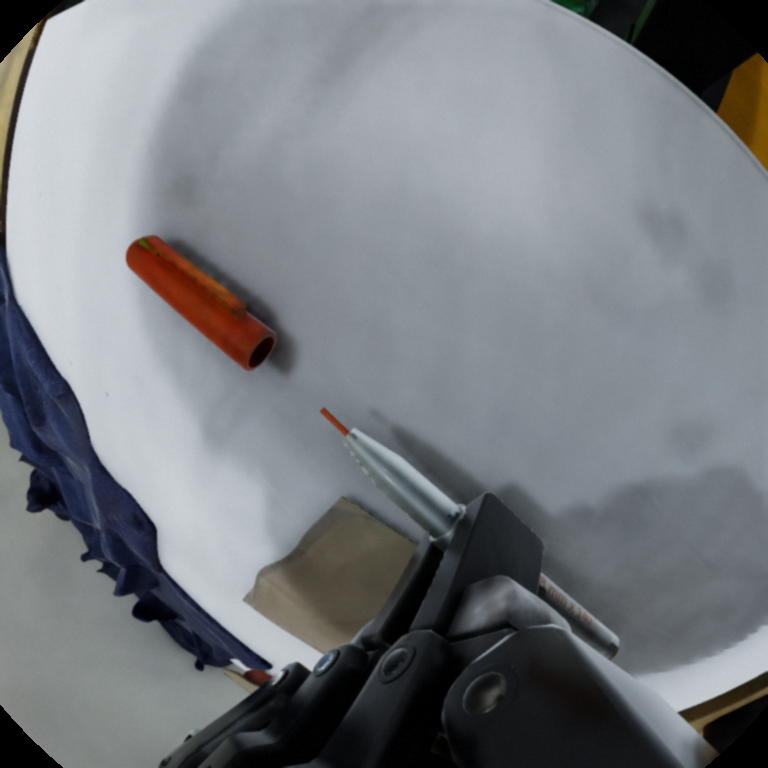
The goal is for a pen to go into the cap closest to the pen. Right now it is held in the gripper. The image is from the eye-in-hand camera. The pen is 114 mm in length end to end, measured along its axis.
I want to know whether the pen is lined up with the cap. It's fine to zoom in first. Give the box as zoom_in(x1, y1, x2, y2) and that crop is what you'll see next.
zoom_in(140, 270, 430, 560)
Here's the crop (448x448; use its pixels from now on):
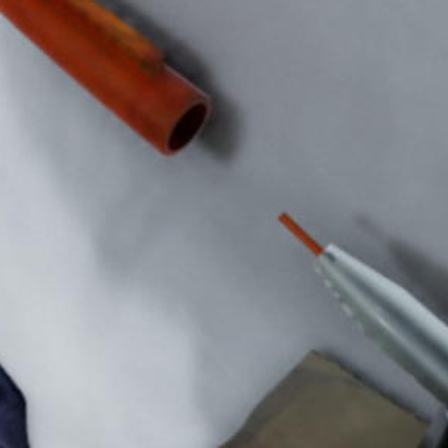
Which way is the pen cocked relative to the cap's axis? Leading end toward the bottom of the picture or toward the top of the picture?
up
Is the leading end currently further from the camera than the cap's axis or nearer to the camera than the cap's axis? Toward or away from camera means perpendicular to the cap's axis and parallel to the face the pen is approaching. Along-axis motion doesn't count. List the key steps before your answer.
Leading end at (281, 215), cap at (187, 127)
Gap along the axis ≈ 22.7 mm
Pushed straight in, it lands at (165, 126)
Its miss has a component of 17.7 px nearer to the camera
Scale that way ≈ 2.44 px/mm
Offset = 17.7 / 2.44 = 7.3 mm
Answer: nearer
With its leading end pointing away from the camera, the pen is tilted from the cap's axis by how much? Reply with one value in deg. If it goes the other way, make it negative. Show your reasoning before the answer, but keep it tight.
Leading end at (281, 215)
20 mm back along its center line: (383, 310)
If it were straight, that would be at (394, 297)
The difference has a component of 0.0 px nearer to the camera
At about 0.77 px/mm, that's 0.0 / 0.77 = 0.0 mm
Its rear end leans asin(0.0 / 20) = 0° that way
Answer: 0
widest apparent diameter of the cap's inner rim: 58 px
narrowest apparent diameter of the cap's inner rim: 22 px
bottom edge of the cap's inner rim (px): (170, 150)
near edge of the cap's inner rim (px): (178, 119)
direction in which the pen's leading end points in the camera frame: [-0.73, -0.67, 0.07]
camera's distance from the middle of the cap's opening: 9.0 cm
